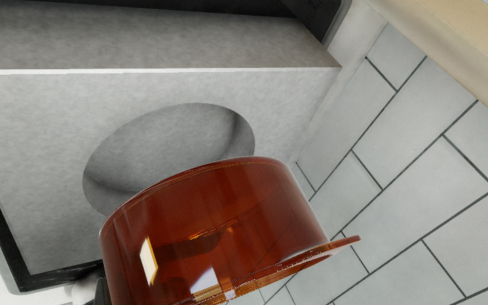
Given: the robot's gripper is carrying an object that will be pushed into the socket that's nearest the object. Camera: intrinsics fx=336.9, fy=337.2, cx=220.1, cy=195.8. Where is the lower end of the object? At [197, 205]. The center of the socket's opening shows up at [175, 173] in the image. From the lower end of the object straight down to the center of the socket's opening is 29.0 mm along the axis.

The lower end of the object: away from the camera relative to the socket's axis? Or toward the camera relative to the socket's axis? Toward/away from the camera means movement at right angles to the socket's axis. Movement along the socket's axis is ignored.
toward
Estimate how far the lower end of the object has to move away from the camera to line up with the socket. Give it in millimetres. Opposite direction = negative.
13
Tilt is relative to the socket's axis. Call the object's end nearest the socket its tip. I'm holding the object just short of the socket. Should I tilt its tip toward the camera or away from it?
Away from the camera.
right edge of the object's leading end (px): [284, 172]
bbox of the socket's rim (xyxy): [82, 103, 254, 223]
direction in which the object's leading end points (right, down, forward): [-0.36, -0.88, 0.31]
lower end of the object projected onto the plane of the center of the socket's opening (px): [176, 154]
